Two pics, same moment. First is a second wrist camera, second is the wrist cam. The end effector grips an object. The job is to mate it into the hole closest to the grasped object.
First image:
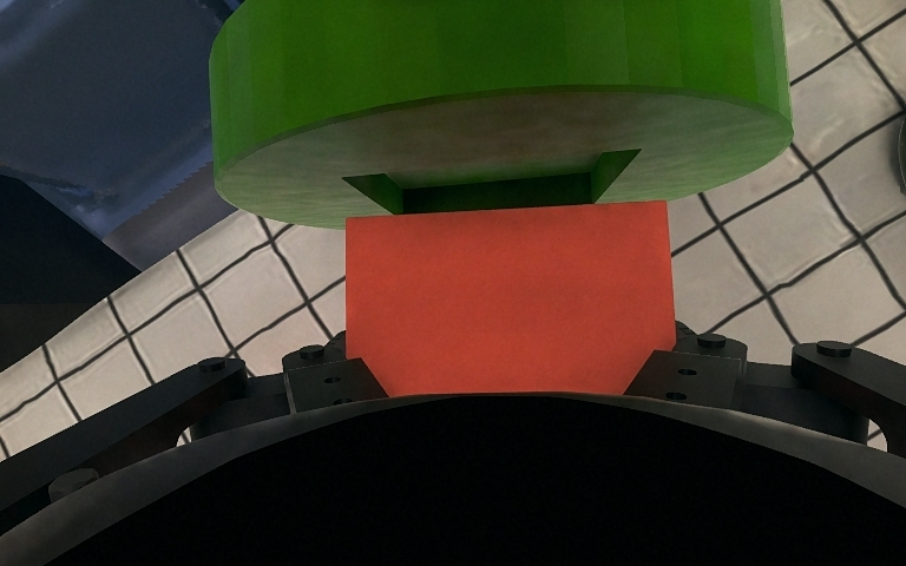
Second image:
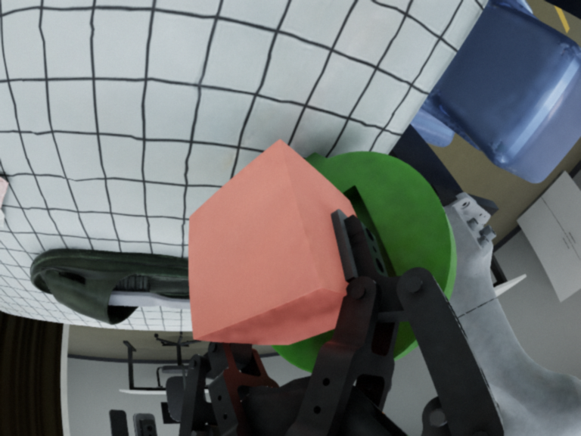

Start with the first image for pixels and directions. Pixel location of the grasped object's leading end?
[501, 230]
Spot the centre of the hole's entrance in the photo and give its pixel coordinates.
[492, 194]
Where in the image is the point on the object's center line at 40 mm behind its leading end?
[507, 374]
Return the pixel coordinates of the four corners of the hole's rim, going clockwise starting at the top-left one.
[340, 177], [642, 148], [593, 205], [402, 221]
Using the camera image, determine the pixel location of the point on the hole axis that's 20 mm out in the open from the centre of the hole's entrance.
[496, 258]
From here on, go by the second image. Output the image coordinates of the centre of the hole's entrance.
[329, 254]
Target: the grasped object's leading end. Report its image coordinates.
[321, 273]
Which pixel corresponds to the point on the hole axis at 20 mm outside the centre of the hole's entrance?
[311, 246]
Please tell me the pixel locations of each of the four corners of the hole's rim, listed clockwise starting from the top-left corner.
[279, 235], [355, 183], [398, 280], [299, 326]
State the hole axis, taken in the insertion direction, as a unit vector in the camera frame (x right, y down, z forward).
[0.64, 0.34, 0.68]
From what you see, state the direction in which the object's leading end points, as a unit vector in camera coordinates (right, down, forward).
[0.62, 0.35, 0.70]
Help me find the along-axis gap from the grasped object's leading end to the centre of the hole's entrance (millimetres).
14 mm
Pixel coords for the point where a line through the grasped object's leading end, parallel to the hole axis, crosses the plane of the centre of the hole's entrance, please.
[332, 277]
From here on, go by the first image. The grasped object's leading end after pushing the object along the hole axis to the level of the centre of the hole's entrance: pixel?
[498, 182]
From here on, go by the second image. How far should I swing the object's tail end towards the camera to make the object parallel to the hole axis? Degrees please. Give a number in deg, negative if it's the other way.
-1
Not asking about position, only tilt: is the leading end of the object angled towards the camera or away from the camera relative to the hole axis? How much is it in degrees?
Away, 1°
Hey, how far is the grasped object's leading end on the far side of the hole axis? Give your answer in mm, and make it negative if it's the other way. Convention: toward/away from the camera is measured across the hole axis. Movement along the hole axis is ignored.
-9
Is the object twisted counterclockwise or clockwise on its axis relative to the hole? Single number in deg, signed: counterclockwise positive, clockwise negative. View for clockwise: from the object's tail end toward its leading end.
-1
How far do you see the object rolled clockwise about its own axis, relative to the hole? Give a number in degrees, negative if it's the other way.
1
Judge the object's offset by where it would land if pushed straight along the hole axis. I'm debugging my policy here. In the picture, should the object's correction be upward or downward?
Upward
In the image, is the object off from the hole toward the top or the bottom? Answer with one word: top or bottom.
bottom
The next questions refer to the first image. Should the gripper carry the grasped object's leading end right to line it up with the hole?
No
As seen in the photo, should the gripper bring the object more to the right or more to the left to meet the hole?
It should bring it more to the left.
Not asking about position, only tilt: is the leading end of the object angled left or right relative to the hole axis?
Right
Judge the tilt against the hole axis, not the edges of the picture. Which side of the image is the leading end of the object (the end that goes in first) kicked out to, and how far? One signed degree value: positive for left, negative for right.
-2°
